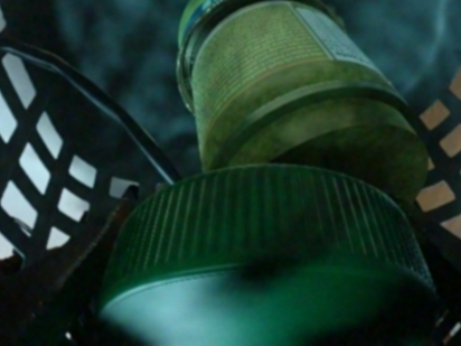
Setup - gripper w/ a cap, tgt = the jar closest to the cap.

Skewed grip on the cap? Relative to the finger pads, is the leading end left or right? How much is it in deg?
0°

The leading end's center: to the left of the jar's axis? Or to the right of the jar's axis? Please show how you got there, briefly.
Leading end at (265, 279), jar at (334, 209)
Gap along the axis ≈ 17.6 mm
Pushed straight on, it lands at (250, 218)
Its miss has a component of 82.5 px left
Scale that way ≈ 3.89 px/mm
Offset = 82.5 / 3.89 = 21.2 mm
Answer: Left

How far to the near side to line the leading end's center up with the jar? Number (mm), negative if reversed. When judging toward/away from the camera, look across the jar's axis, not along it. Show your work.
Leading end at (265, 279), jar at (334, 209)
Gap along the axis ≈ 17.6 mm
Pushed straight on, it lands at (250, 218)
Its miss has a component of 18.6 px to the near side
Scale that way ≈ 2.08 px/mm
Offset = 18.6 / 2.08 = 8.9 mm
Answer: -8.9

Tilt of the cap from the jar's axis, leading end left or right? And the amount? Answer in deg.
Right, 7°

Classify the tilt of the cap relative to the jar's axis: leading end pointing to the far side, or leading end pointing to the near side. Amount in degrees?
Far side, 12°

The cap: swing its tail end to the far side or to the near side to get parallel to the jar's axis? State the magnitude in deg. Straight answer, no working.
Far side, 12°

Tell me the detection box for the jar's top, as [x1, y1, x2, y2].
[224, 124, 430, 265]

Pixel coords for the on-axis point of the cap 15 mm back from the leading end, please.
(267, 338)

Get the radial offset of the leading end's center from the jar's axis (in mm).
23.0 mm

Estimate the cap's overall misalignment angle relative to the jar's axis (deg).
14°
